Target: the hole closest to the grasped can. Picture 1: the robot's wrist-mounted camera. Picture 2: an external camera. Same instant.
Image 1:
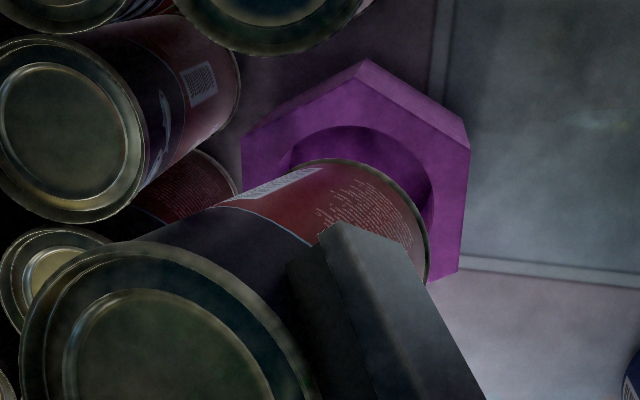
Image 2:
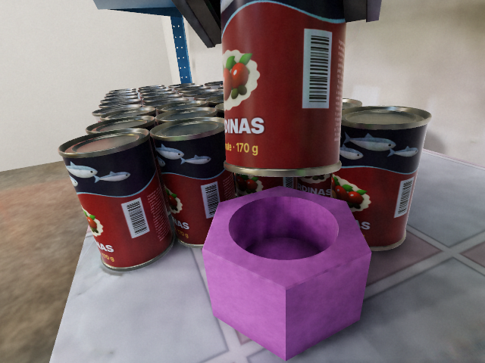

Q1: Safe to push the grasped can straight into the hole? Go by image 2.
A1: No. Tilt the grasped can's rear end 14° towards the camera, pivoting on its leading end. Then slide it straight in.
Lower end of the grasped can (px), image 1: [337, 249]
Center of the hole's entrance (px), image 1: [350, 206]
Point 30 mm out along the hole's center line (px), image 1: [338, 244]
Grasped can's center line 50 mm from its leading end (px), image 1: [263, 318]
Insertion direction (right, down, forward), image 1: [0.16, -0.36, 0.92]
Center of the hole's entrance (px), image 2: [281, 222]
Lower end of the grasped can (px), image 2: [280, 166]
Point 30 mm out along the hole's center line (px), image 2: [281, 171]
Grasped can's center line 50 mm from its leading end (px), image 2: [281, 54]
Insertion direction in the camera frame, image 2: [0.07, 0.90, 0.43]
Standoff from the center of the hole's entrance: 33 mm
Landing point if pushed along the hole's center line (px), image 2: [281, 222]
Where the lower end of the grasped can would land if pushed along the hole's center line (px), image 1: [350, 207]
